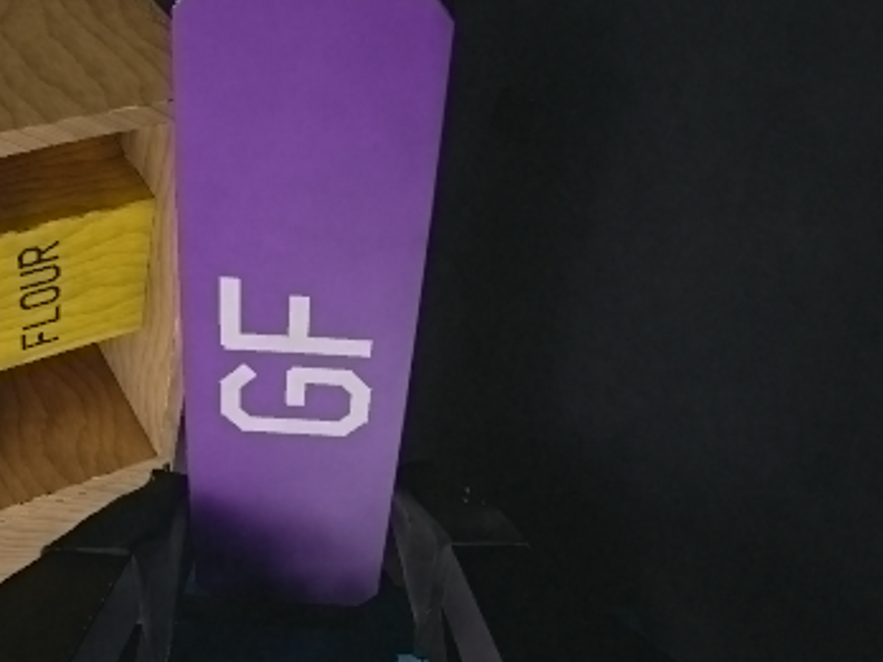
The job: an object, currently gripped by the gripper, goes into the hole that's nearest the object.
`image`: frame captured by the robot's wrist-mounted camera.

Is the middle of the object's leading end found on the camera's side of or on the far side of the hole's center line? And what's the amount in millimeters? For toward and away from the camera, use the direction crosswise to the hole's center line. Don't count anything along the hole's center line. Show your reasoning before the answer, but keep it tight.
Leading end at [286, 594], hole at [254, 611]
Gap along the axis ≈ 1.2 mm
Pushed straight in, it lands at [286, 599]
Its miss has a component of 12.6 px away from the camera
Scale that way ≈ 5.09 px/mm
Offset = 12.6 / 5.09 = 2.5 mm
Final answer: Far side, 2.5 mm

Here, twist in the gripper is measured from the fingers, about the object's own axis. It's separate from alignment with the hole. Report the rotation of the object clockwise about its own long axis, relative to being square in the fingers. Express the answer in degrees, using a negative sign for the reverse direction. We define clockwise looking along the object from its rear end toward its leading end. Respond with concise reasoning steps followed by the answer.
Across its leading end, its midline runs from [205, 589] to [367, 598]
Square in the fingers, that would run from [204, 590] to [367, 597]
So it's rolled about 1° clockwise
Final answer: 1

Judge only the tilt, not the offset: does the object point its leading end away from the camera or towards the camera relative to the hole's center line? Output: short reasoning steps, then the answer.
If it were straight, the object would be seen about 43° from end-on
It's seen about 41° from end-on
Its rear end leans 43 - 41 = 2° towards the camera, so its leading end points away from the camera
Final answer: Away
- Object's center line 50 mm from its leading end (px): [300, 290]
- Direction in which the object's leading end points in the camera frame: [-0.04, 0.74, 0.67]
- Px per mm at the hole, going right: 7.0
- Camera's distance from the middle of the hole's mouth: 13.2 cm
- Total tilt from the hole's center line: 3 degrees
